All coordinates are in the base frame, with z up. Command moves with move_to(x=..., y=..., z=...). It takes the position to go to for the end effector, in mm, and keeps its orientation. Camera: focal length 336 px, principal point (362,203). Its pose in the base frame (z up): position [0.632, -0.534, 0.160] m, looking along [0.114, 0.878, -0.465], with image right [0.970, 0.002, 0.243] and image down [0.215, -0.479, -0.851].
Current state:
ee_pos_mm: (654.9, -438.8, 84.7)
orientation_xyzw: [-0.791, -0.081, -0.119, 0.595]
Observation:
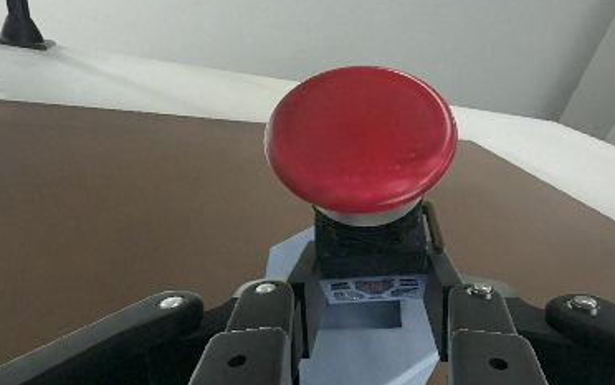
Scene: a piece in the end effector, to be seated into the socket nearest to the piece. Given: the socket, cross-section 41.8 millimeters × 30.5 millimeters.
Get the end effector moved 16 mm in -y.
move_to(x=654.9, y=-454.8, z=84.7)

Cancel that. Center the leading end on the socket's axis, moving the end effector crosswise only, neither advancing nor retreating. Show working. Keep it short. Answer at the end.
Now at (654.9, -438.8, 84.7)
Move by (-9.7, -2.8, -4.8)
x: 654.9 - 9.7 = 645.2
y: -438.8 - 2.8 = -441.6
z: 84.7 - 4.8 = 79.9
=> move_to(x=645.2, y=-441.6, z=79.9)

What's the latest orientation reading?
[-0.791, -0.081, -0.119, 0.595]
